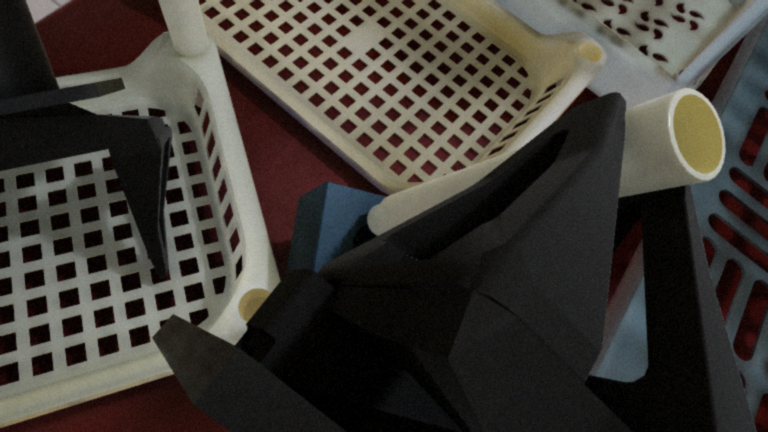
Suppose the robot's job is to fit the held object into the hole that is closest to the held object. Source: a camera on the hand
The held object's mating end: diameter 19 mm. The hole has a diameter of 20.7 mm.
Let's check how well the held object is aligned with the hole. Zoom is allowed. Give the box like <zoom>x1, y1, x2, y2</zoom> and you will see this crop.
<zoom>300, 130, 450, 280</zoom>
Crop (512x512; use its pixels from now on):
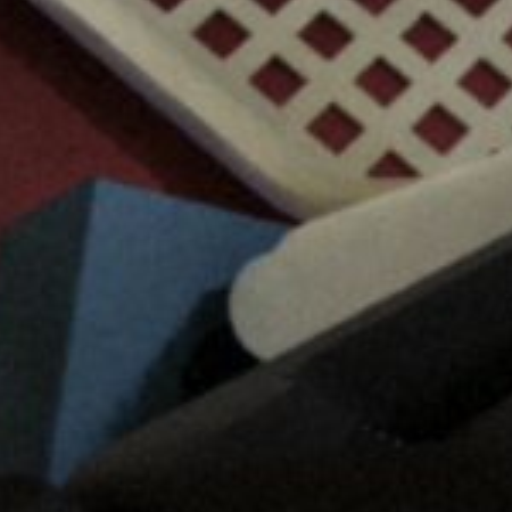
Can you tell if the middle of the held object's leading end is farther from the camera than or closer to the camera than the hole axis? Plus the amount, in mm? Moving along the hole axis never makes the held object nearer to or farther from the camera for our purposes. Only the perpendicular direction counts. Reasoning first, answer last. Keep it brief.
Leading end at (278, 308), hole at (252, 395)
Gap along the axis ≈ 1.3 mm
Pushed straight in, it lands at (274, 310)
Its miss has a component of 41.6 px farther from the camera
Scale that way ≈ 6.67 px/mm
Offset = 41.6 / 6.67 = 6.2 mm
So: farther, 6.2 mm
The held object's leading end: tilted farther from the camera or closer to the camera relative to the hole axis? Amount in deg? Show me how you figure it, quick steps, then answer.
If it were straight, the held object would be seen about 28° from end-on
It's seen about 29° from end-on
Its rear end leans 29 - 28 = 1° farther from the camera, so its leading end points closer to the camera
So: closer, 1°
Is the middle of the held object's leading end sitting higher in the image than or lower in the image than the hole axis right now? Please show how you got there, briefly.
Leading end at (278, 308), hole at (252, 395)
Gap along the axis ≈ 1.3 mm
Pushed straight in, it lands at (274, 310)
Its miss has a component of 77.4 px up in the image
Scale that way ≈ 7.5 px/mm
Offset = 77.4 / 7.5 = 10.3 mm
So: higher
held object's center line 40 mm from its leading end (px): (441, 264)
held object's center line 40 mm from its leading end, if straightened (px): (438, 261)
